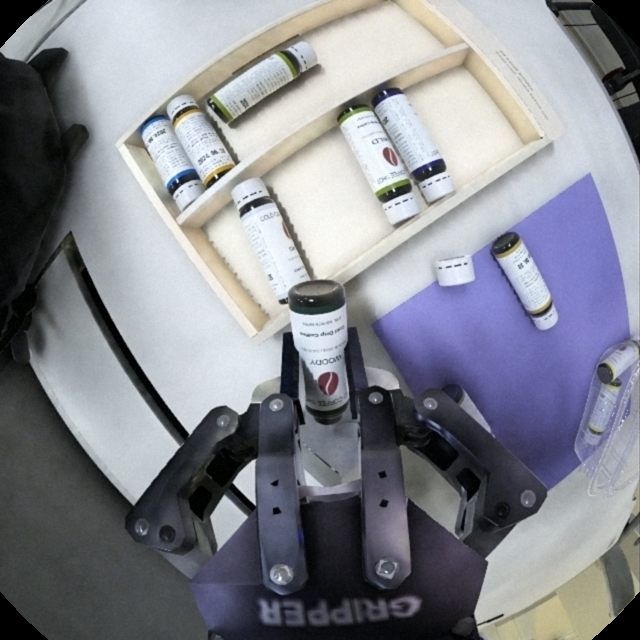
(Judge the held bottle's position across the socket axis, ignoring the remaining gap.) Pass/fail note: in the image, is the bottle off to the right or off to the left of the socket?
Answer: Off to the left
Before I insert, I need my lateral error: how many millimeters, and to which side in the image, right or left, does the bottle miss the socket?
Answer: 11.3 mm, left
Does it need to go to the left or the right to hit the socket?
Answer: right
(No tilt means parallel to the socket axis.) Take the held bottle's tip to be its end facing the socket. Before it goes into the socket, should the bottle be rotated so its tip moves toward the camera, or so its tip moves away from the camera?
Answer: It should be rotated so its tip moves away from the camera.
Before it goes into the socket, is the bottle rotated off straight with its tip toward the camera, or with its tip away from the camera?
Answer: It's rotated with its tip toward the camera.
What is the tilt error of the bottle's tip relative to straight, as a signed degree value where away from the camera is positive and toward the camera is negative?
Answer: -3.3°
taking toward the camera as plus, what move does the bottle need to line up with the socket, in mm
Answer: -6.3 mm
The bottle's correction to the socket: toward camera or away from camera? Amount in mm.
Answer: Away from camera, 6.3 mm.
